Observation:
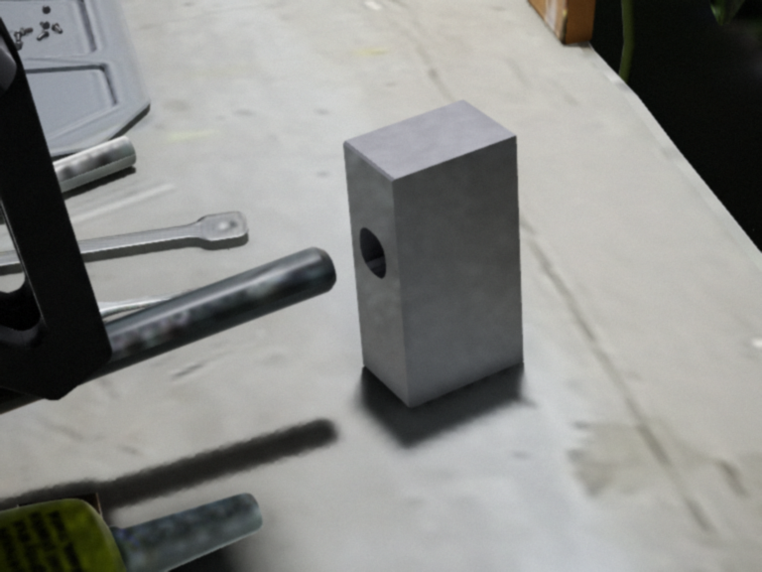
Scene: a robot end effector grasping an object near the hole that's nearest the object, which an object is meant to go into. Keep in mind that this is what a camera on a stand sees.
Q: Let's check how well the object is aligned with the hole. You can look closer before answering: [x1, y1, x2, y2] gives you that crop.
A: [140, 150, 420, 430]
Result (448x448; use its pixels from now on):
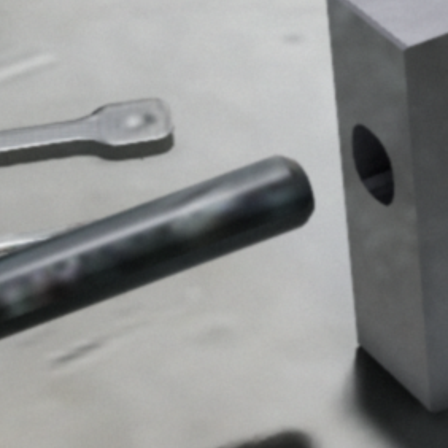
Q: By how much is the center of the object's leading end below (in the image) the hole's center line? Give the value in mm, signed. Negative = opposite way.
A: -1
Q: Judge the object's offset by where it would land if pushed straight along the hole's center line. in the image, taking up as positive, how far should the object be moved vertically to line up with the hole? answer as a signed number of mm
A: -1 mm
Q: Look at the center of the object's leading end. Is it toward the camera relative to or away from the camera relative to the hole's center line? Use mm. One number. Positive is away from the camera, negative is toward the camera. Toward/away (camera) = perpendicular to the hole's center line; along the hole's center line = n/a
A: -1
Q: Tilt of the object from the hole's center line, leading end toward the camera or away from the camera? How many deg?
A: Toward, 10°
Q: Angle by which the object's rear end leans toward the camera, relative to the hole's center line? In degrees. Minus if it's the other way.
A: -10
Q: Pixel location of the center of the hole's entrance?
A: (372, 164)
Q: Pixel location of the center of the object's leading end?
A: (305, 184)
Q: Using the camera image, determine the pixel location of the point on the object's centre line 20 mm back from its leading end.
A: (153, 240)
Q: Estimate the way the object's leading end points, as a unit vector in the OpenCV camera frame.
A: [0.91, -0.34, 0.24]
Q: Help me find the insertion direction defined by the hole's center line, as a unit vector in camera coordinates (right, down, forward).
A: [0.86, -0.33, 0.40]
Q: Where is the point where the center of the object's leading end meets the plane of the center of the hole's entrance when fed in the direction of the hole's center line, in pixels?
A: (372, 159)
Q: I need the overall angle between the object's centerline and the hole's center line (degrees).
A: 10°
